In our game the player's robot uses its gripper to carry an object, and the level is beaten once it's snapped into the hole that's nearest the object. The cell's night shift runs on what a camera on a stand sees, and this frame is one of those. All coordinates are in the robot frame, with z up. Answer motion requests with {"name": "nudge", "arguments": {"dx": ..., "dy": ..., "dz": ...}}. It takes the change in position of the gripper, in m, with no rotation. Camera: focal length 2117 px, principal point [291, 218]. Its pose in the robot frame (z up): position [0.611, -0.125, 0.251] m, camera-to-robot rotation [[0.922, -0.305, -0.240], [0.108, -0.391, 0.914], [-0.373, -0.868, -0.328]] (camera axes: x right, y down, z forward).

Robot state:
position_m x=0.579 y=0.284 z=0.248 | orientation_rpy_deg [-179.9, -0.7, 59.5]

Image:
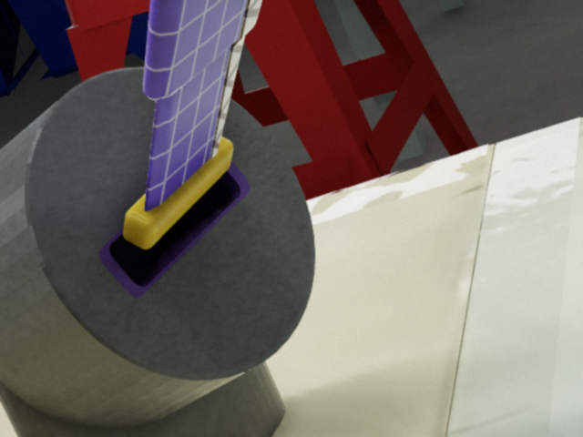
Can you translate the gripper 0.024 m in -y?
{"name": "nudge", "arguments": {"dx": 0.000, "dy": -0.024, "dz": 0.000}}
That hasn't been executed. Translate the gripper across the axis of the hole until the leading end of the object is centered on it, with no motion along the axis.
{"name": "nudge", "arguments": {"dx": 0.000, "dy": -0.001, "dz": -0.003}}
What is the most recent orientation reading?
[-179.9, -0.7, 59.5]
